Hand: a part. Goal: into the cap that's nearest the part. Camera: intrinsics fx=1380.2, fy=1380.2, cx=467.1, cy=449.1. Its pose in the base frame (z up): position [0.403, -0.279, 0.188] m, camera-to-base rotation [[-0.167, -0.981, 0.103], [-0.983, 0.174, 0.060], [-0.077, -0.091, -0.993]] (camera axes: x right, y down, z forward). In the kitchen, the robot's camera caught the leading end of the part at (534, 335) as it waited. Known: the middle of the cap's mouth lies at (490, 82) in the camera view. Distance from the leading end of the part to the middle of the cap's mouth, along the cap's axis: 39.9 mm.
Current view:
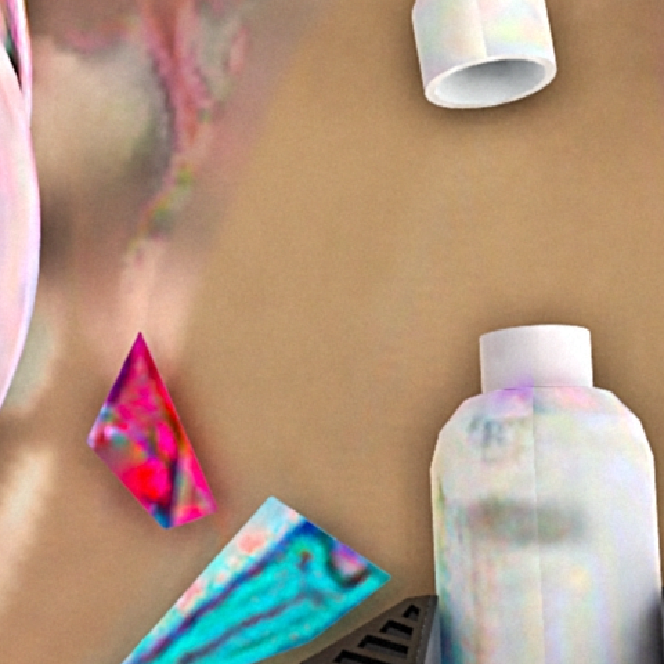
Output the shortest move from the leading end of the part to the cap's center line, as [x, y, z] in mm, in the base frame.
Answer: [0.0, -0.2, -6.5]

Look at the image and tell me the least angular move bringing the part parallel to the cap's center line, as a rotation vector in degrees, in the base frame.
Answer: [0, 0, 7]

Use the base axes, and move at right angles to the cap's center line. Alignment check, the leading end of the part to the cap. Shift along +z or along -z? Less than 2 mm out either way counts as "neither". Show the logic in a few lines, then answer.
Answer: Move right ≈ 0.2 mm, along [0.00, -1.00, 0.00]
Move farther from the camera ≈ 6.5 mm, along [0.00, 0.00, -1.00]
z: 0.2 × 0.0 + 6.5 × -1.0 = -6.5 mm
=> -z

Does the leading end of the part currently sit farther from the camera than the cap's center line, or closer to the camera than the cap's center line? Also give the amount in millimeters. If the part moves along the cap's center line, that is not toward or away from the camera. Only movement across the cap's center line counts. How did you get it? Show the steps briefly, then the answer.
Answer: Leading end at (534, 335), cap at (490, 82)
Gap along the axis ≈ 39.9 mm
Pushed straight in, it lands at (486, 66)
Its miss has a component of 16.2 px closer to the camera
Scale that way ≈ 2.51 px/mm
Offset = 16.2 / 2.51 = 6.5 mm
=> Closer, 6.5 mm

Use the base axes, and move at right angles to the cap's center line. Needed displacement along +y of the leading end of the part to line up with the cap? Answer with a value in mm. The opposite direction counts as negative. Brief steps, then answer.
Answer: Move right ≈ 0.2 mm, along [0.00, -1.00, 0.00]
Move farther from the camera ≈ 6.5 mm, along [0.00, 0.00, -1.00]
y: 0.2 × -1.0 + 6.5 × 0.0 = -0.2 mm
=> -0.2

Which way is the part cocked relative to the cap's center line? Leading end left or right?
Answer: Right

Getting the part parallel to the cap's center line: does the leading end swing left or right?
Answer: Left
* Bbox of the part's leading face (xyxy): [479, 325, 589, 345]
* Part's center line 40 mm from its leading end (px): (550, 621)
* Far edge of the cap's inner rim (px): (494, 101)
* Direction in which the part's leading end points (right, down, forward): [-0.05, -0.99, 0.10]
